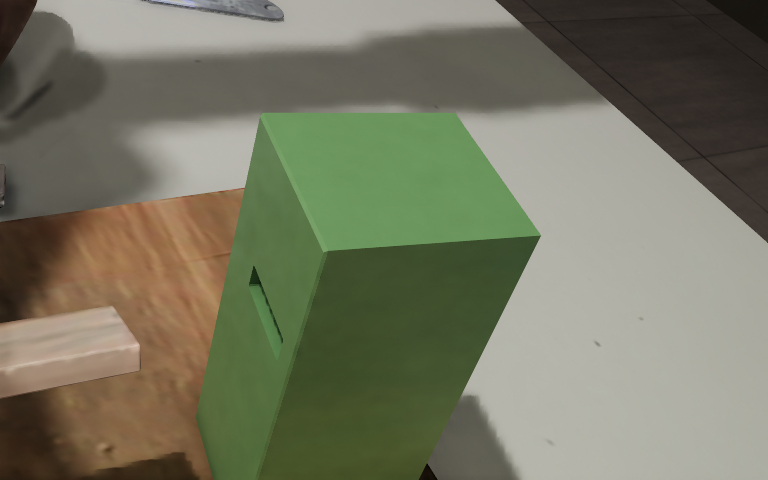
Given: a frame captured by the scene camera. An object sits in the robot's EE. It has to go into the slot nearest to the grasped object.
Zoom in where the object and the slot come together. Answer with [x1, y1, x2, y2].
[0, 160, 320, 480]
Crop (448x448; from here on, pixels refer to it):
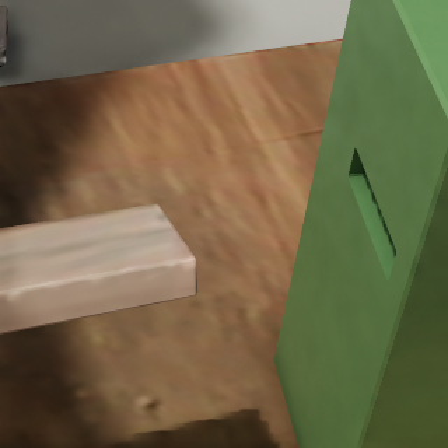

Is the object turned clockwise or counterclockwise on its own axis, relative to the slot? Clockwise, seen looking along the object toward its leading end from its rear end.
Counterclockwise

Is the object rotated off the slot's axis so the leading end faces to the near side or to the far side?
Far side

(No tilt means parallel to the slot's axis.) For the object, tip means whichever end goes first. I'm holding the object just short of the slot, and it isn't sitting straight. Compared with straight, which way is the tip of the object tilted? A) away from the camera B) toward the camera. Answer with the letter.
A

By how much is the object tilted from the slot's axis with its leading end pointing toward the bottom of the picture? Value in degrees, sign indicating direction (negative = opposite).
-4

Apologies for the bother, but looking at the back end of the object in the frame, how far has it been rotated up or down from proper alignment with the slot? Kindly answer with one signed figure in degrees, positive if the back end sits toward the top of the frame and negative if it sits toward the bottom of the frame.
-4°

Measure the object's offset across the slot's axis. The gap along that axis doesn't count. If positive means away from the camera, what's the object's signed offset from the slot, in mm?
+2.3 mm

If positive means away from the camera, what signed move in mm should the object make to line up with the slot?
-2.3 mm
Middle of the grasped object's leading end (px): (177, 247)
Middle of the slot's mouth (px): (371, 212)
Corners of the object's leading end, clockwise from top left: (158, 201), (197, 257), (199, 297), (160, 238)
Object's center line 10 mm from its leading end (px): (99, 261)
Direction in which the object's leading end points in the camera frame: [0.87, -0.13, 0.48]
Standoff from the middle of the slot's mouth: 26.1 mm
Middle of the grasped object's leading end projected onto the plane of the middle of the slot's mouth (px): (367, 227)
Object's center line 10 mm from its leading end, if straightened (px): (98, 255)
